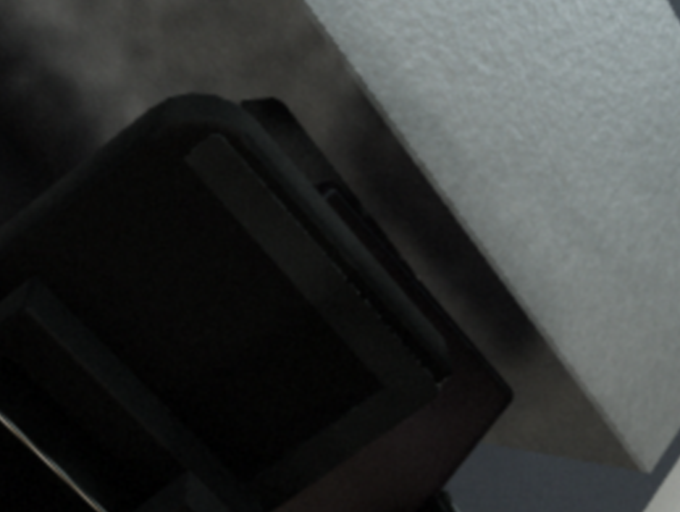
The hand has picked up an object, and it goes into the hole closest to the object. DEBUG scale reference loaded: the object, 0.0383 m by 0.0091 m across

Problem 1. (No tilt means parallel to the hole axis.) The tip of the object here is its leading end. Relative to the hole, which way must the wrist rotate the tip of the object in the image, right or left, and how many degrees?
Left, 2 degrees

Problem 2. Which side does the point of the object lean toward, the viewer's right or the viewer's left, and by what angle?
The viewer's right, 2°

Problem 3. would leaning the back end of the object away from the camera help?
no

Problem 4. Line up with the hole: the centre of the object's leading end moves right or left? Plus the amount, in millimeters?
12.0 mm left

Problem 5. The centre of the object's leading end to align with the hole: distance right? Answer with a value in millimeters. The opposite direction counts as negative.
-12.0

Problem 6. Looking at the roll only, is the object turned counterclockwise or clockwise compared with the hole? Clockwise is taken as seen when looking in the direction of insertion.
counterclockwise

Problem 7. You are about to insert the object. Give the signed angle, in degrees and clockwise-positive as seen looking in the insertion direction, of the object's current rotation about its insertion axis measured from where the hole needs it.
-6°
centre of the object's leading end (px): (413, 288)
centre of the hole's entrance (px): (348, 216)
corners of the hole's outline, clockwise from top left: (234, 101), (279, 96), (455, 325), (408, 320)
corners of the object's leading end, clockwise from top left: (300, 177), (335, 174), (522, 395), (483, 390)
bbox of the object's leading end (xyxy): [300, 174, 522, 395]
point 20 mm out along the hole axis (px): (252, 333)
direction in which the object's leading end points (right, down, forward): [0.62, -0.73, 0.29]
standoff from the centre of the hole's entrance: 3.1 mm
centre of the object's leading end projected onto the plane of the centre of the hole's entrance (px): (427, 270)
